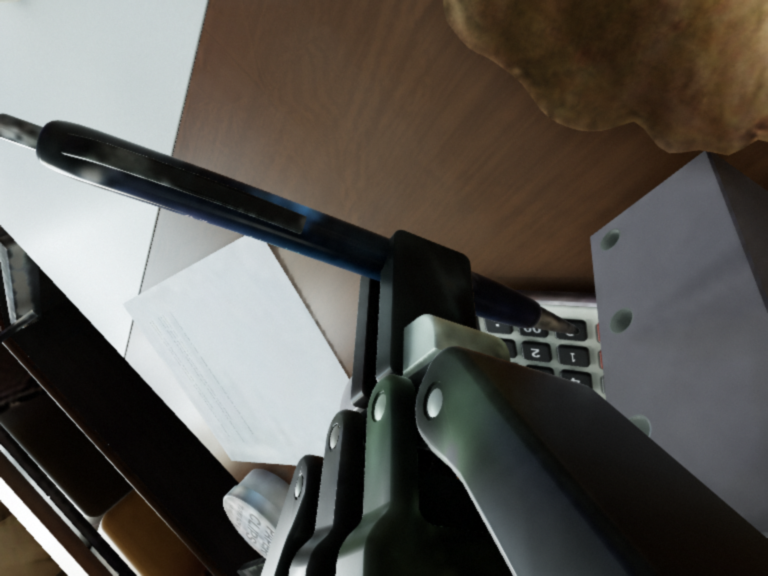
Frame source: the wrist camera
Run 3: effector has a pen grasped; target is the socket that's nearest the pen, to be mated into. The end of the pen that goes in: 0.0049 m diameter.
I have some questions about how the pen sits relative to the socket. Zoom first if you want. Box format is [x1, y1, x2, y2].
[480, 290, 660, 470]
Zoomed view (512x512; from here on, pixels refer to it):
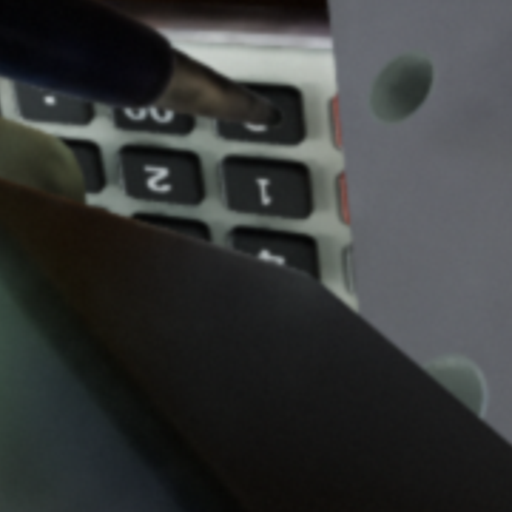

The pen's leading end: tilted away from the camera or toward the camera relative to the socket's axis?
away

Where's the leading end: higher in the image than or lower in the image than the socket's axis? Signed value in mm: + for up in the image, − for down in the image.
-8.7

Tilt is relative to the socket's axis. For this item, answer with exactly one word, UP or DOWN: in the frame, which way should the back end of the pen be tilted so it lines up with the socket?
UP

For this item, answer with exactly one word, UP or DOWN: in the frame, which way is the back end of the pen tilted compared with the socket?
DOWN

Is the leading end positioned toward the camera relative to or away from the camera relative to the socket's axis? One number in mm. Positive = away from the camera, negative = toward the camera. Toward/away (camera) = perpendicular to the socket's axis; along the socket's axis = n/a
0.5

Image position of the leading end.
[279, 119]

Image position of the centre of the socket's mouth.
[401, 87]

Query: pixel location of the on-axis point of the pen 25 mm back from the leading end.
[85, 49]

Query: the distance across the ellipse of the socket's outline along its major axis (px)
77 px

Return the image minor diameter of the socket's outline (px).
51 px

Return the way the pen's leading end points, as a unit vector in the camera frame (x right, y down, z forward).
[0.88, 0.30, 0.36]

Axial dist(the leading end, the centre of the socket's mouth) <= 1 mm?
no

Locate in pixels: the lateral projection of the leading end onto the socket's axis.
[328, 46]

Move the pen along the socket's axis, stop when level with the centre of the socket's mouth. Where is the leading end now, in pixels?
[351, 158]

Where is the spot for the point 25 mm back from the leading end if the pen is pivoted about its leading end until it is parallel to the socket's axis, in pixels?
[81, 11]
